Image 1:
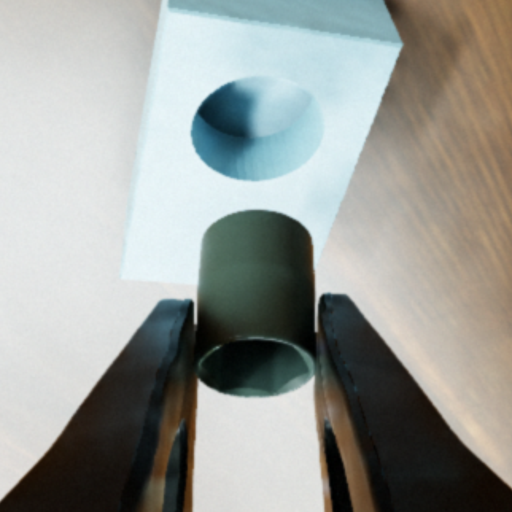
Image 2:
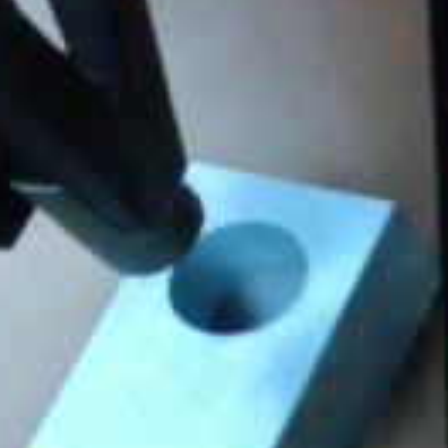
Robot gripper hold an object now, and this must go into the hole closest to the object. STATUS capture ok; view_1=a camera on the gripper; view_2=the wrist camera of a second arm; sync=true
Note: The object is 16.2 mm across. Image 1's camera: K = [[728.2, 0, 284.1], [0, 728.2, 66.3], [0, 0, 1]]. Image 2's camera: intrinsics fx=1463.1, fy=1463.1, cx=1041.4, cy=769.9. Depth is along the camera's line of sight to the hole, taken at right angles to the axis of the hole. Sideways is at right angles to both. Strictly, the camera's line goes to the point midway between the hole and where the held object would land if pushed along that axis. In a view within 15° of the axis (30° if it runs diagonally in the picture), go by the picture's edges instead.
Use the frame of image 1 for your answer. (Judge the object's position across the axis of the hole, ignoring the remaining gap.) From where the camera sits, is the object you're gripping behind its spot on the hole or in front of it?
Behind

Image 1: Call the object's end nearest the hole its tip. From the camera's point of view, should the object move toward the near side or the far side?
Toward the near side.

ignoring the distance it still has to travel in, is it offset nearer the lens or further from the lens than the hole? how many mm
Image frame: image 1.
further from the lens, 6.0 mm

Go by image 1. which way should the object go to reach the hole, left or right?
right

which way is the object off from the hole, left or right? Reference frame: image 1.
left

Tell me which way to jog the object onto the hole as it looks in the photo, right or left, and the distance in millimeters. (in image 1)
Right, 2.1 millimeters

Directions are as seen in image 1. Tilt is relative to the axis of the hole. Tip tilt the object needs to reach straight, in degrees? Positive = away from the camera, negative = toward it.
+5°

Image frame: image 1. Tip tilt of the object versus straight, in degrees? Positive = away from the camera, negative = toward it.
-5°

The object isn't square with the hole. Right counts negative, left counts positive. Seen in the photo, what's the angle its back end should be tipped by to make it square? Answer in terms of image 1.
-5°

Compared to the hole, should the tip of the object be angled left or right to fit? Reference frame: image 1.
Left.
